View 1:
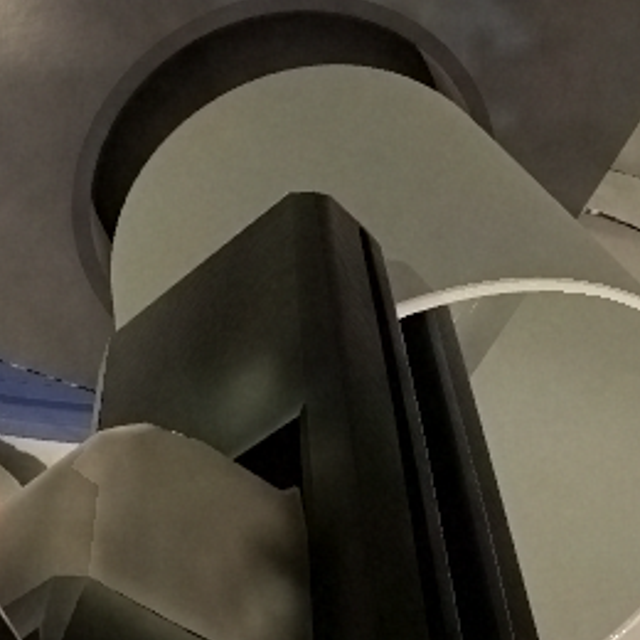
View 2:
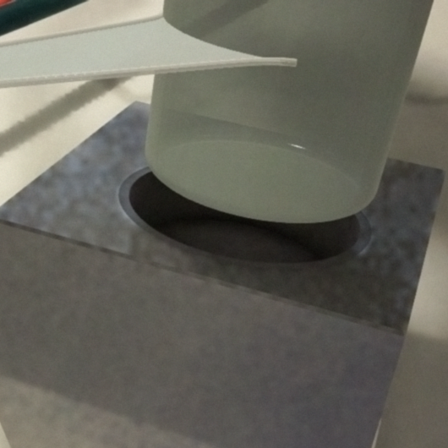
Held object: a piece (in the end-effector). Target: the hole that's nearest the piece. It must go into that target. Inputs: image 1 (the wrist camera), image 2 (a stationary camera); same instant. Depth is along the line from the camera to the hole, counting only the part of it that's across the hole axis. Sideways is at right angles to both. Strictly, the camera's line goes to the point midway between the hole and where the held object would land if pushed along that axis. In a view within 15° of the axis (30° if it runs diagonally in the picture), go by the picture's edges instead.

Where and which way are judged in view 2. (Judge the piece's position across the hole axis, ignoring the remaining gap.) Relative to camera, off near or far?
Near

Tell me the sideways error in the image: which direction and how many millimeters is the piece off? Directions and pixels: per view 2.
Right, 1 mm

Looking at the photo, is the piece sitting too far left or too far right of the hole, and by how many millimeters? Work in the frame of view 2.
Too far right, 1 mm

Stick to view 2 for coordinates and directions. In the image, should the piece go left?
Yes
